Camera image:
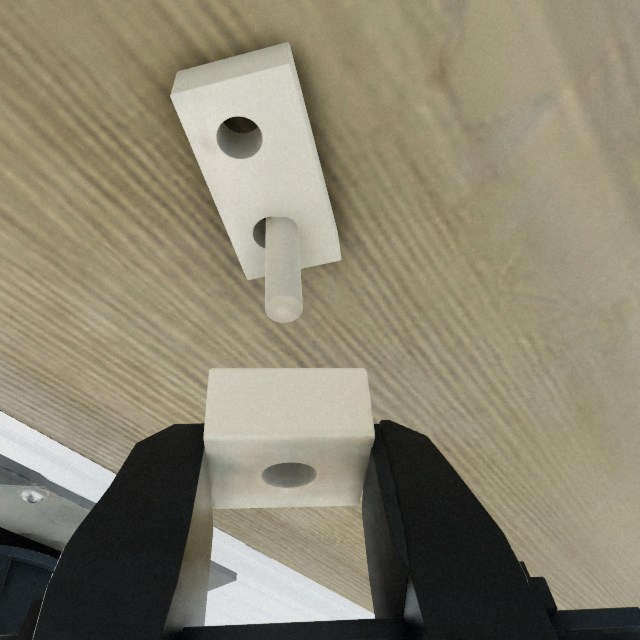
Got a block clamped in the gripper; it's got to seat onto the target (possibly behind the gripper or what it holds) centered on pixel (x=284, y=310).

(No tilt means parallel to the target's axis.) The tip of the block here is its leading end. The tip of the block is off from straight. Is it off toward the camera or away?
toward
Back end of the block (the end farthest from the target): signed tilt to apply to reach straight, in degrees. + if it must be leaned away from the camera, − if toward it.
-6°
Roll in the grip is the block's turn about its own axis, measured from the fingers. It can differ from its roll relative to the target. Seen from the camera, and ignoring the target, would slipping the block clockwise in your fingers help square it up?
No
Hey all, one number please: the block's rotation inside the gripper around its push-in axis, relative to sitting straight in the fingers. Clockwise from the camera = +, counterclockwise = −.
2°
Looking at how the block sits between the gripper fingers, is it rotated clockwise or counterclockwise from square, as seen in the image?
Clockwise
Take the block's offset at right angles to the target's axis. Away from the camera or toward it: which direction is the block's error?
Toward the camera.
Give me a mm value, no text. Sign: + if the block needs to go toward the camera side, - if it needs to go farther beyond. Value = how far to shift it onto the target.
-0.8
